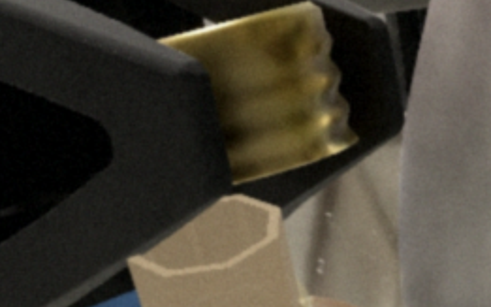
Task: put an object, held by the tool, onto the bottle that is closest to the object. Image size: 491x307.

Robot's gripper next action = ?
Swing the object's tail end 2° right and 18° to the near side, pivoting on its leading end. Shift the object 8.9 mm left and 1.8 mm to the near side. Then guide it straight on.

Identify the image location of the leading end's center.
(259, 163)

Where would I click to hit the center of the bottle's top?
(205, 233)

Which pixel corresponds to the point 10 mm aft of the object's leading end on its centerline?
(238, 87)

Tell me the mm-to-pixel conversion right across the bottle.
7.8

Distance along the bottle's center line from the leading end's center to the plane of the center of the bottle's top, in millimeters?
6.9 mm

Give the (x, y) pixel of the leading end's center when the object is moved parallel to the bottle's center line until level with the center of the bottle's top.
(270, 211)

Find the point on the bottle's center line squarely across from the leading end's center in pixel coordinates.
(192, 185)
